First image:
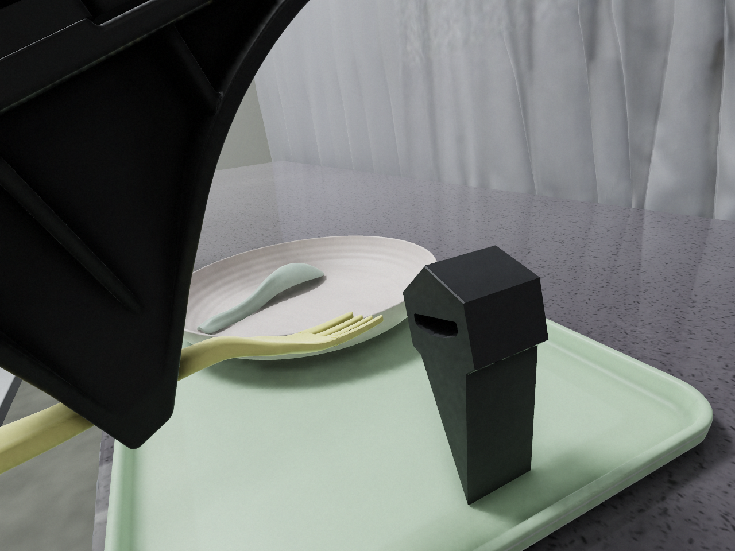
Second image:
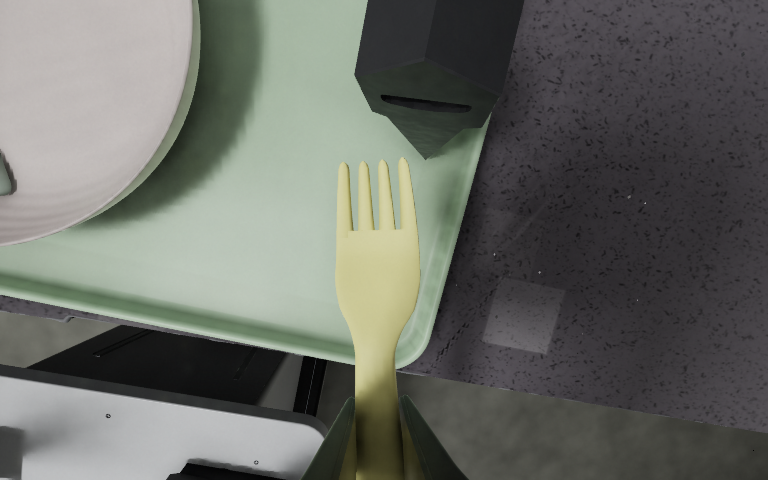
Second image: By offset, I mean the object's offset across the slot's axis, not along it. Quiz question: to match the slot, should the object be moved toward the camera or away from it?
Away from it
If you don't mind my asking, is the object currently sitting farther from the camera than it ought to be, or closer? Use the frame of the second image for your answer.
closer
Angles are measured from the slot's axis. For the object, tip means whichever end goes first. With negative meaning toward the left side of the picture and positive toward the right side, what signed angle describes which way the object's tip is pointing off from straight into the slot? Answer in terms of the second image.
-14°
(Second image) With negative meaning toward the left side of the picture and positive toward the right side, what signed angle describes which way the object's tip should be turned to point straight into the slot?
+14°
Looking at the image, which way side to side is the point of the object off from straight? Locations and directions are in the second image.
Left
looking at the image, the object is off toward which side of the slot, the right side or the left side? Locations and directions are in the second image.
the left side
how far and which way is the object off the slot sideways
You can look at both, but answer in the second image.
12 mm left
